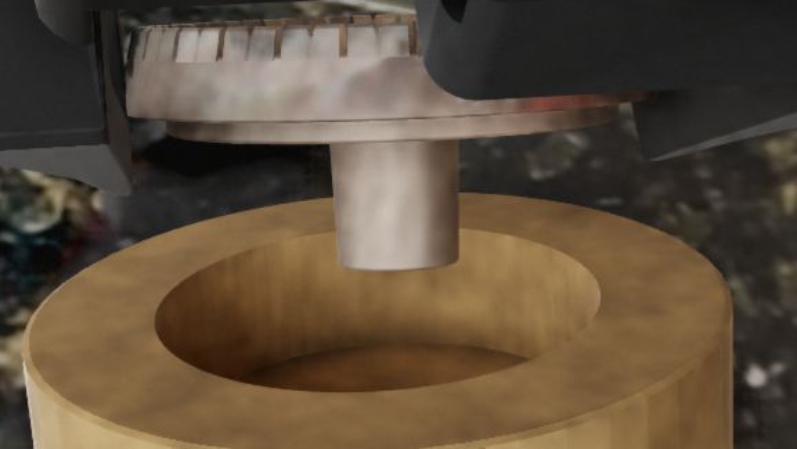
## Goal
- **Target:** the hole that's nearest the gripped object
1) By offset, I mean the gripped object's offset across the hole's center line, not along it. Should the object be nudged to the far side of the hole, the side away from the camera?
Yes

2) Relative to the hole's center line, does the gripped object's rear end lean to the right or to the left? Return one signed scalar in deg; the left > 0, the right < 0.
-1

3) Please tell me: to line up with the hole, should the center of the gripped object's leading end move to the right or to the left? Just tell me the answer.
Left

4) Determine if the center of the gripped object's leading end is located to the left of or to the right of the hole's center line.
Right

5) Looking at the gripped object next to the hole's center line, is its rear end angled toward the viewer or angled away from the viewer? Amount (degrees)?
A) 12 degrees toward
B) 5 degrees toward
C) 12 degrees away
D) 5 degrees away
C

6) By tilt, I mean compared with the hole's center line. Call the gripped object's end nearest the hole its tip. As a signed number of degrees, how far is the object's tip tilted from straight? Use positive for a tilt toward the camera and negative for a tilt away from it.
+12°

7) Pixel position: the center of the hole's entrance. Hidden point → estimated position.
(377, 300)

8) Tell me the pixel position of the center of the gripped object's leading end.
(398, 263)

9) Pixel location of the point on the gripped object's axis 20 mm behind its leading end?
(393, 136)

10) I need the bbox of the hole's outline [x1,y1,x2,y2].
[155, 226, 599, 391]

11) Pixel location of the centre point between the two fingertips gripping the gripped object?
(388, 140)

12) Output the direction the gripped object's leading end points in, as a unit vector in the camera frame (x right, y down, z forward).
[0.04, 0.99, 0.11]

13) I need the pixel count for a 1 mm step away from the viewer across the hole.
2.2

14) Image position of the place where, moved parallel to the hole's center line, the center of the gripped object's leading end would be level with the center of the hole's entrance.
(402, 324)

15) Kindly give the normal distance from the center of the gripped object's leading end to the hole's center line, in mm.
11.9
